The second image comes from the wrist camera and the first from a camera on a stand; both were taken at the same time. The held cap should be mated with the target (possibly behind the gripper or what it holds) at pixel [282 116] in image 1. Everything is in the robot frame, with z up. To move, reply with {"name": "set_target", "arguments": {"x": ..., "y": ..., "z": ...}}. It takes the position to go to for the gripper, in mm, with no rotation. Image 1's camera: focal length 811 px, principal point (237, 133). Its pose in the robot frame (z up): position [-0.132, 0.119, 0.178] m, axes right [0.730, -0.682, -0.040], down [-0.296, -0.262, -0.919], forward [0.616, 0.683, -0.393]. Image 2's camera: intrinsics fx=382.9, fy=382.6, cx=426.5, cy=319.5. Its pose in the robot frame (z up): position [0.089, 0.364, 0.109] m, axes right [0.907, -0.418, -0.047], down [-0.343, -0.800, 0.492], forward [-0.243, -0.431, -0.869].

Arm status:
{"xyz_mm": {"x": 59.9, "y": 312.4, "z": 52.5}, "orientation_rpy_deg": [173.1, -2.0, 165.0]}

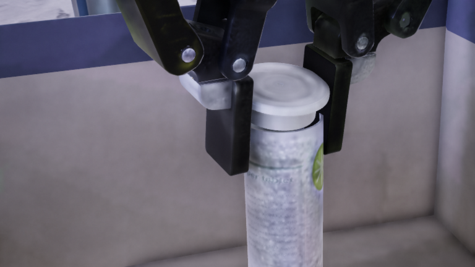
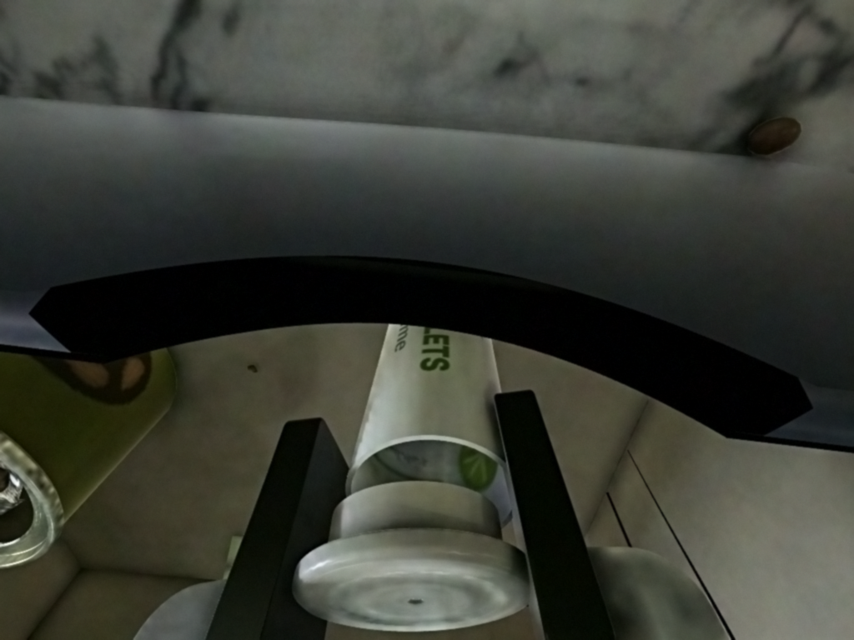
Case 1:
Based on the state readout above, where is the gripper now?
{"x": 59.9, "y": 312.4, "z": 52.5}
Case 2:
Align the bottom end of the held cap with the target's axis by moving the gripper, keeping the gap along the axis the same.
{"name": "set_target", "arguments": {"x": 62.9, "y": 313.0, "z": 52.5}}
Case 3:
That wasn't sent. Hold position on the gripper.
{"name": "set_target", "arguments": {"x": 59.9, "y": 312.4, "z": 52.5}}
